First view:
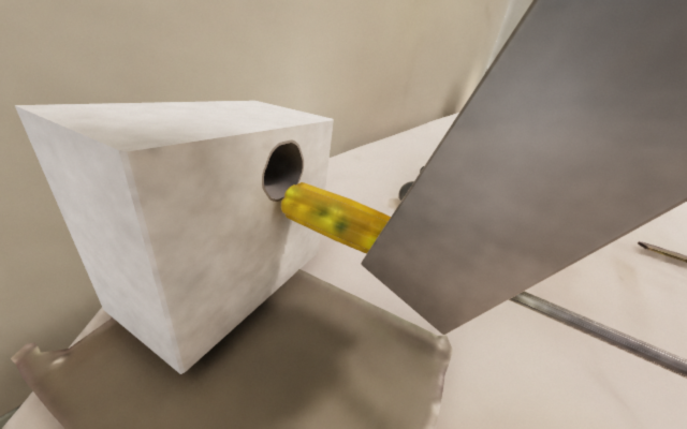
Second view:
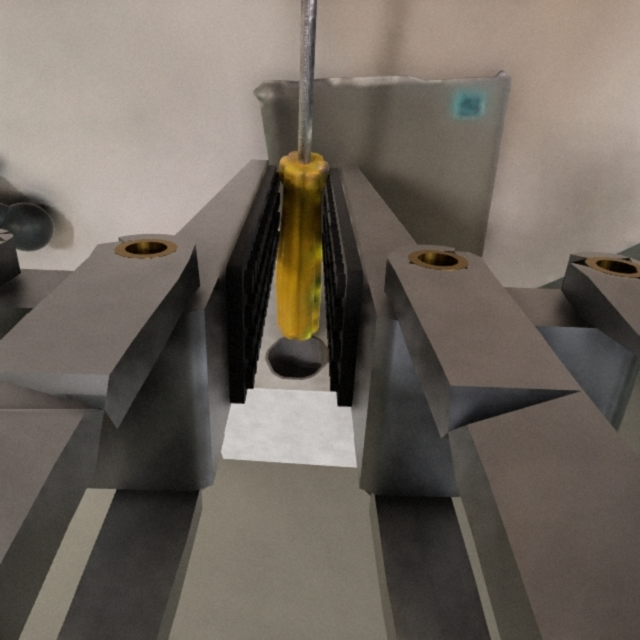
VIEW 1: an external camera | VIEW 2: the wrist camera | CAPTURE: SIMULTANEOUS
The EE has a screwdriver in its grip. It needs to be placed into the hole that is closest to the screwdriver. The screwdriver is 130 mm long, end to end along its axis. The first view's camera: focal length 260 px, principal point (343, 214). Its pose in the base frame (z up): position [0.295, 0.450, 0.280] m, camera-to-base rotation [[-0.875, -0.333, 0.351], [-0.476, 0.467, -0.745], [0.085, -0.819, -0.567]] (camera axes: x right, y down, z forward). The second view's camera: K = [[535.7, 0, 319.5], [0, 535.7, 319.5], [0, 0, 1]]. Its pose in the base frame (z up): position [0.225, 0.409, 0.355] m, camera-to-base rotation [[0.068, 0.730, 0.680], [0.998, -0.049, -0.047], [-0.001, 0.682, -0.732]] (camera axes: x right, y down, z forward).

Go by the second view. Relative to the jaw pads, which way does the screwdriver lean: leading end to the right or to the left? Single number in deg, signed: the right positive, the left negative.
0
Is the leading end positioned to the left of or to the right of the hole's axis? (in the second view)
Right
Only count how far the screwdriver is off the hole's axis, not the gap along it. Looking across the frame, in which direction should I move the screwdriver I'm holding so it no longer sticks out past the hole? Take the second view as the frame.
To the left.
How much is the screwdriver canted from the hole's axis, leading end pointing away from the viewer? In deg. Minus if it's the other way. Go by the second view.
4
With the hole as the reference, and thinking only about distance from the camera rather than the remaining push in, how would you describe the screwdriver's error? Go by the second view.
Further from the camera than the target
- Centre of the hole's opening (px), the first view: (284, 172)
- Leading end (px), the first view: (292, 199)
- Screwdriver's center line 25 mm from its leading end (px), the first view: (358, 228)
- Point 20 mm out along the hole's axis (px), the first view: (342, 192)
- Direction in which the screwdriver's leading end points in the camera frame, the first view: [-0.82, -0.34, 0.47]
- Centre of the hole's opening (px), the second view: (297, 355)
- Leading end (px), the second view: (298, 329)
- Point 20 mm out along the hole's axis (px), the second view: (290, 305)
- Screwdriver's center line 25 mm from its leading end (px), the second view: (300, 267)
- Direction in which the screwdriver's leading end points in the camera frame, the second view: [-0.05, 0.69, 0.72]
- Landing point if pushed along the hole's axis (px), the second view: (298, 334)
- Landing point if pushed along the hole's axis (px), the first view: (285, 197)
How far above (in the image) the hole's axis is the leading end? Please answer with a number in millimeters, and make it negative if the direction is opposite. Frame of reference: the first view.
-7.1
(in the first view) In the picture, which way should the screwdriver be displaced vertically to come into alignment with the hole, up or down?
Up
